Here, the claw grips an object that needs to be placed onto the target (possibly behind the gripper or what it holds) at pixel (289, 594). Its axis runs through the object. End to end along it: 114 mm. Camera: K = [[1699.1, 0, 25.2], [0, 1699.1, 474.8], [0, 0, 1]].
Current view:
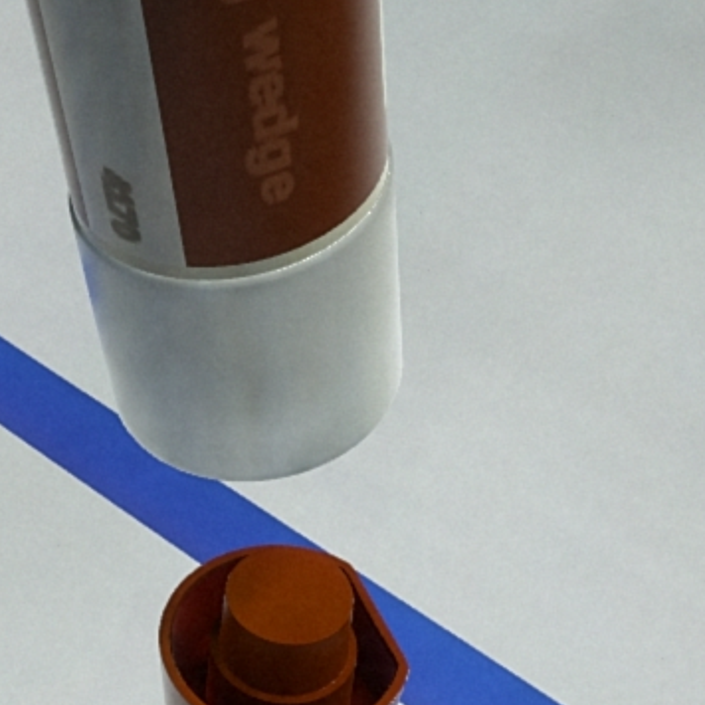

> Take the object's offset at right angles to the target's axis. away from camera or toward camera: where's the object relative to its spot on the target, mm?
toward camera, 1.7 mm
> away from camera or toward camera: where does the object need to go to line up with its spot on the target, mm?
away from camera, 1.7 mm
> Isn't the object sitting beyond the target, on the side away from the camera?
No
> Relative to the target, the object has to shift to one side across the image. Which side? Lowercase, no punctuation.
right
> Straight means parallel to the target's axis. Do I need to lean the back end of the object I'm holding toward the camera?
No.
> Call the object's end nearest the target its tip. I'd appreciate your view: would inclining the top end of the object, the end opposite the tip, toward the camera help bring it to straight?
No
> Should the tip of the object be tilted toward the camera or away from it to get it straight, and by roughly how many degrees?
Toward the camera, 4.9°
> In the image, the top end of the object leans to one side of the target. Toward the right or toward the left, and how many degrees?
Toward the left, 8.4°
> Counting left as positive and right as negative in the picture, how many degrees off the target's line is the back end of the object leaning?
8.4°
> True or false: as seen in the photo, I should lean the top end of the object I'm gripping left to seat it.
False
